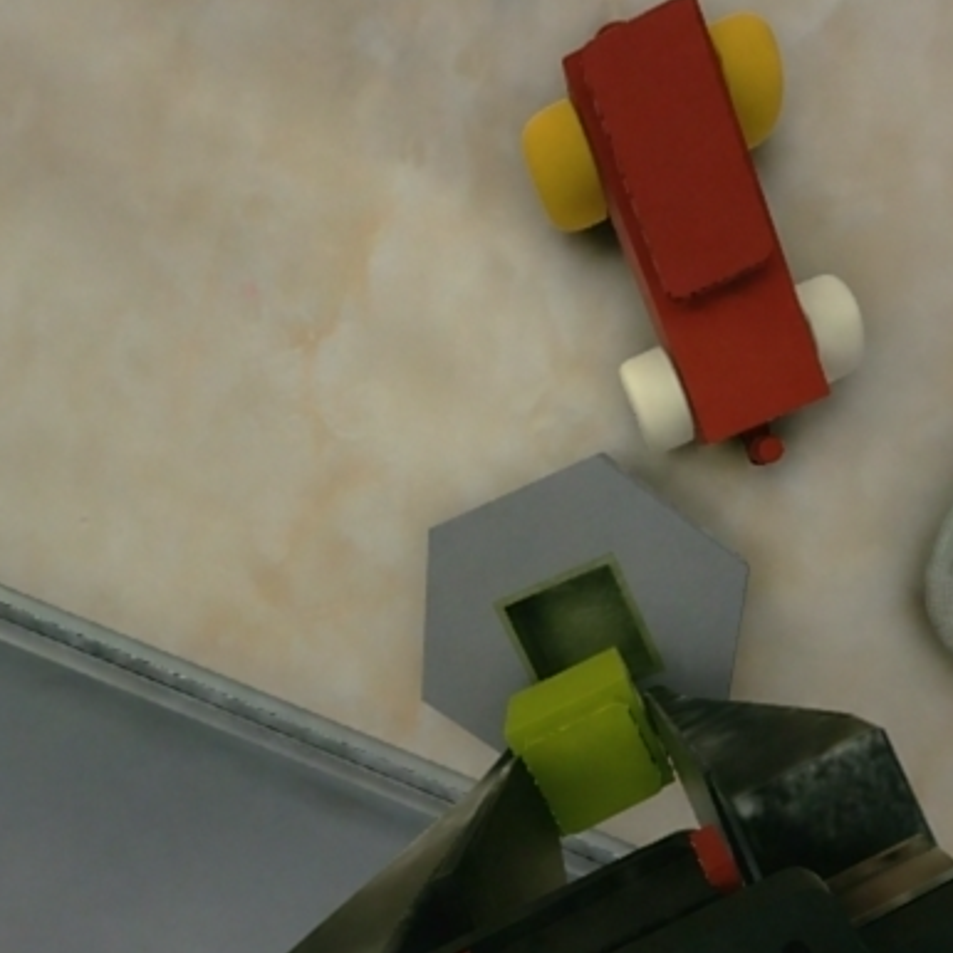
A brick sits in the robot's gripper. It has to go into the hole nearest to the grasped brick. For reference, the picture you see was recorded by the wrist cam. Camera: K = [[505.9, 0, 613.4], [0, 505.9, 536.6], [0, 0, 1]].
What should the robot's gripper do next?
Swing the brick's back end 9° to the left and 3° away from the viewer, pivoting on its leading end. Move the brick 7.3 mm to the left and 20.9 mm toward the viewer. Then guide it straight in.
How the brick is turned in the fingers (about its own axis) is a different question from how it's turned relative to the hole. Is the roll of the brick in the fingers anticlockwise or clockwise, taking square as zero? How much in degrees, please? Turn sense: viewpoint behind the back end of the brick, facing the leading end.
2° anticlockwise
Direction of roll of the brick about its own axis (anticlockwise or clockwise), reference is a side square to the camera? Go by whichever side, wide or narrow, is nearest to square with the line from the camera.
Anticlockwise
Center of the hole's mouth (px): [579, 636]
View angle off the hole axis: 22°
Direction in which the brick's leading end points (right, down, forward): [-0.13, -0.16, 0.98]
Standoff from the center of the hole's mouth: 5.6 mm
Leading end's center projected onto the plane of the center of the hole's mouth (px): [588, 708]
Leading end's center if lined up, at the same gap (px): [576, 644]
